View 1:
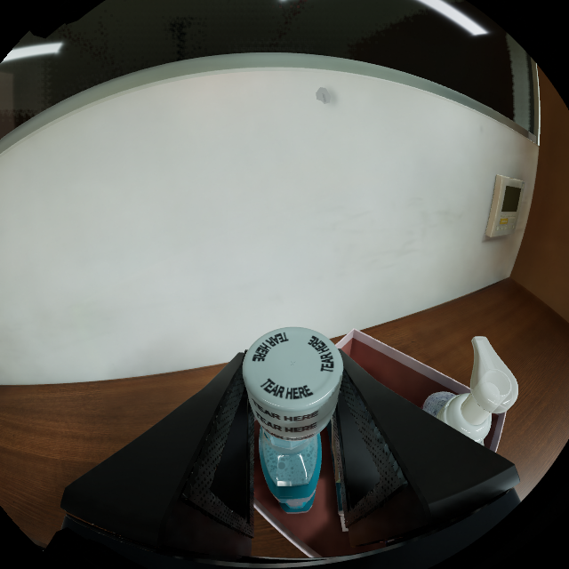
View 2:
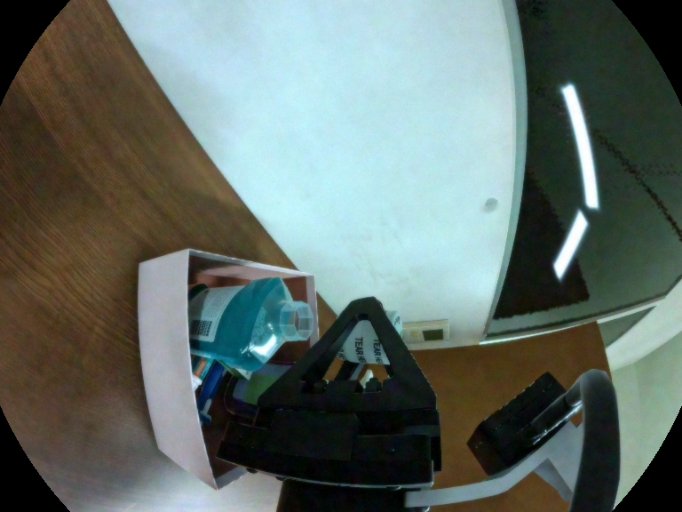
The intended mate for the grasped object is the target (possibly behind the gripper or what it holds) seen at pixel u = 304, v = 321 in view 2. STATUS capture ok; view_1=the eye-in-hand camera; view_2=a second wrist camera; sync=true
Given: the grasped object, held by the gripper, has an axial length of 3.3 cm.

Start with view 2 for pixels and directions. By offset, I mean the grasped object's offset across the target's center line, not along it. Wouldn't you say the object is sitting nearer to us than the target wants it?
Yes
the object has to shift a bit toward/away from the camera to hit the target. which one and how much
away, 1.2 mm
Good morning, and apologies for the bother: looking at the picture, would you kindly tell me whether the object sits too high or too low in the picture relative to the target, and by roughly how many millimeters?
Too low, by 8.4 mm
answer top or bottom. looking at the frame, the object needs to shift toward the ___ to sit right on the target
top
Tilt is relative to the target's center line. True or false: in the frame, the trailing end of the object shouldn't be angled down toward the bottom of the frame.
True
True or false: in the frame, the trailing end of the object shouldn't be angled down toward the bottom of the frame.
True
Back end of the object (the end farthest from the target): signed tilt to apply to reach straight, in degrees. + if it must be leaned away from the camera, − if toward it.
3°
